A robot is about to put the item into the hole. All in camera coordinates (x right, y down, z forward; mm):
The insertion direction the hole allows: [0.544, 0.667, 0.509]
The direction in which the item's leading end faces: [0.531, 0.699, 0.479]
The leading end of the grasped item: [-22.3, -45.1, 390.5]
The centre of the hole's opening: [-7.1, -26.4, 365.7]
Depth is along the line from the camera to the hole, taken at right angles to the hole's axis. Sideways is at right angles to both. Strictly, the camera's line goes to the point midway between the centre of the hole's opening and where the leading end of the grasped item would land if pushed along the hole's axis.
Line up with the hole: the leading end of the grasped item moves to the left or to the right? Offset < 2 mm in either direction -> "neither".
neither
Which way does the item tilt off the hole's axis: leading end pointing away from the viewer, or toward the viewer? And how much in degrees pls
2 degrees toward
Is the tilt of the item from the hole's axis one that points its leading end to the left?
Yes
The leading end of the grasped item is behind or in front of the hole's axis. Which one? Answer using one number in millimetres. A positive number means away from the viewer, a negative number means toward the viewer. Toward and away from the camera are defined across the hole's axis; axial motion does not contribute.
33.6
